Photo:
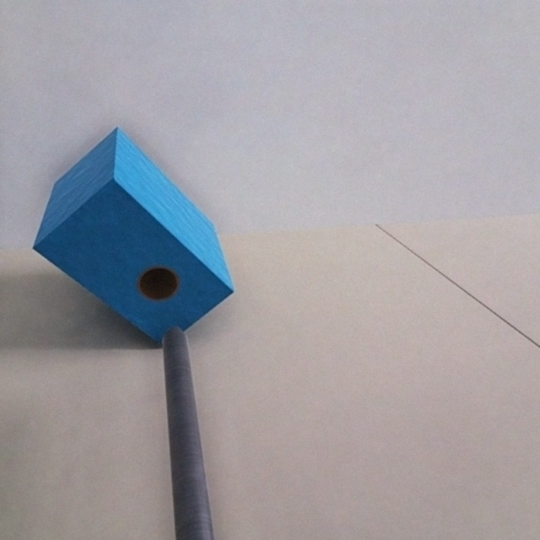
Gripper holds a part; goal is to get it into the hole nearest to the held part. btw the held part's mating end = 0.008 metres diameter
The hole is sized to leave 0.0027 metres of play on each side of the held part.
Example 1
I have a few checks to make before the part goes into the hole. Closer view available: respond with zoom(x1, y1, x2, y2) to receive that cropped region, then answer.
zoom(60, 240, 280, 460)
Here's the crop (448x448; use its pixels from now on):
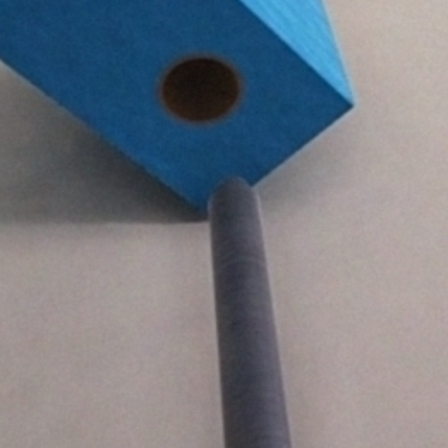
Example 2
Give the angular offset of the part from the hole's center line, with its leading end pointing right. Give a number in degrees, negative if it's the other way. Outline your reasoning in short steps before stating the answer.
Leading end at (232, 188)
30 mm back along its center line: (245, 321)
If it were straight, that would be at (248, 322)
The difference has a component of 2.6 px left
At about 7.47 px/mm, that's 2.6 / 7.47 = 0.3 mm
Its rear end leans asin(0.3 / 30) = 1° that way, so its leading end points right
Answer: 1
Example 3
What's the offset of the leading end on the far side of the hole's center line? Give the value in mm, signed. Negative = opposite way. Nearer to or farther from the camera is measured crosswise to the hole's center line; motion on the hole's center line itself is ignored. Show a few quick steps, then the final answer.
Leading end at (232, 188), hole at (200, 90)
Gap along the axis ≈ 27.2 mm
Pushed straight in, it lands at (221, 97)
Its miss has a component of 9.2 px to the far side
Scale that way ≈ 4.6 px/mm
Offset = 9.2 / 4.6 = 2.0 mm
Answer: 2.0
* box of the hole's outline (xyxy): [162, 58, 238, 121]
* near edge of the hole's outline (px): (197, 58)
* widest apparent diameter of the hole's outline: 76 px
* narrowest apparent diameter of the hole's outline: 62 px
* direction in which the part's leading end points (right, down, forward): [-0.22, -0.50, 0.84]
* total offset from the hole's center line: 4.0 mm
